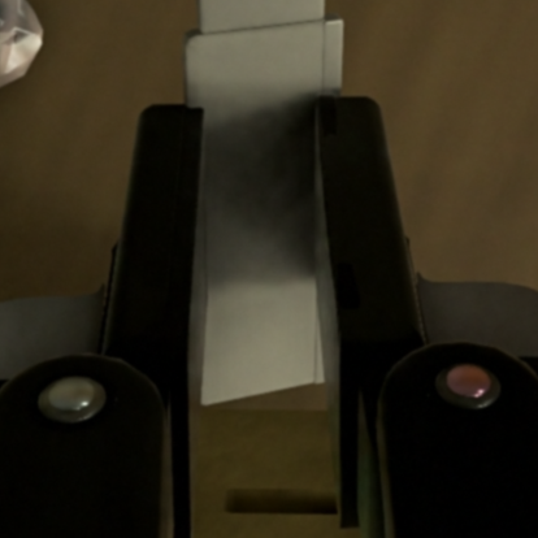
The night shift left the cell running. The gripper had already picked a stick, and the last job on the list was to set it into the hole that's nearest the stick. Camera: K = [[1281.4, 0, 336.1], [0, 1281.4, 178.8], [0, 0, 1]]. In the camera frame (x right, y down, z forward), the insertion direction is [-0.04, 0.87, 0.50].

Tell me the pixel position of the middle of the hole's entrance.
(297, 501)
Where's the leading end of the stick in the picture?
(262, 389)
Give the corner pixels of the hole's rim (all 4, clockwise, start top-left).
(223, 488), (369, 489), (371, 514), (222, 514)
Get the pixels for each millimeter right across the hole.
8.5
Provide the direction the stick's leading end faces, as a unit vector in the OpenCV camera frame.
[-0.03, 0.86, 0.51]
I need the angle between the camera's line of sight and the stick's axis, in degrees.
50.3
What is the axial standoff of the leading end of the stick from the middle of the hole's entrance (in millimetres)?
17.1
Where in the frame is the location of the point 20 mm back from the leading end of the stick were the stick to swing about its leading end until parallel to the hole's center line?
(265, 236)
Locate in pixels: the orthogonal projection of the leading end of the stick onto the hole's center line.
(301, 387)
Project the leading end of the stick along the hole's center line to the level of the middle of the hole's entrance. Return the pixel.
(260, 503)
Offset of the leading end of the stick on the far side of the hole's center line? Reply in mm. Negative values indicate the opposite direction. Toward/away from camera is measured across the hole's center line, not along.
-0.5
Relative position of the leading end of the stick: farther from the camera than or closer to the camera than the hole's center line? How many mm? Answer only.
0.5 mm closer
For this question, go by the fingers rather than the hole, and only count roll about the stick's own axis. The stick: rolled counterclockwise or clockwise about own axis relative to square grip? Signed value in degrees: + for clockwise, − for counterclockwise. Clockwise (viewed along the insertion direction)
-15.7
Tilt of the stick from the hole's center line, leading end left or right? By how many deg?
1.0° right
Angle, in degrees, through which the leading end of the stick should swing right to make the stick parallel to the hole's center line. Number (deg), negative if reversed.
-1.0
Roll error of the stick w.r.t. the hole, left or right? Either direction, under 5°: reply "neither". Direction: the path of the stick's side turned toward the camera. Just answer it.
right
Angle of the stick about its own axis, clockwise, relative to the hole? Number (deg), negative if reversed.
-17.2
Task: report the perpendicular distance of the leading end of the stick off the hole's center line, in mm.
4.3
